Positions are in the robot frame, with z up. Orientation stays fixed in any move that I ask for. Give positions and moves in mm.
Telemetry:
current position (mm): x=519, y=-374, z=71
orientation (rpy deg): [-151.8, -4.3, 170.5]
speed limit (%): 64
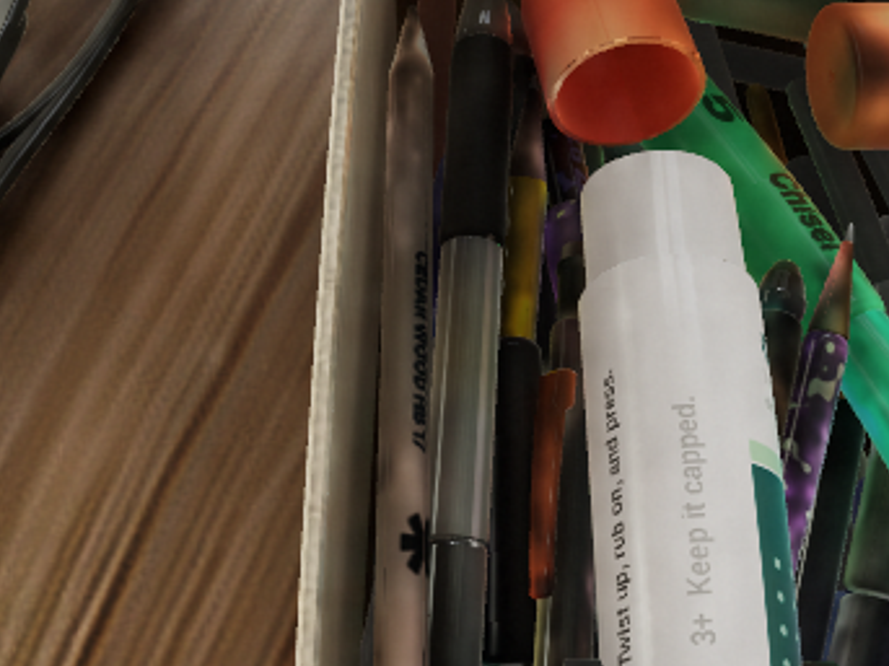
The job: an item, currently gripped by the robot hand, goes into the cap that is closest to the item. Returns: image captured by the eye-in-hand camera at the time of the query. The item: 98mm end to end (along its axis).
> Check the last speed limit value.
64%
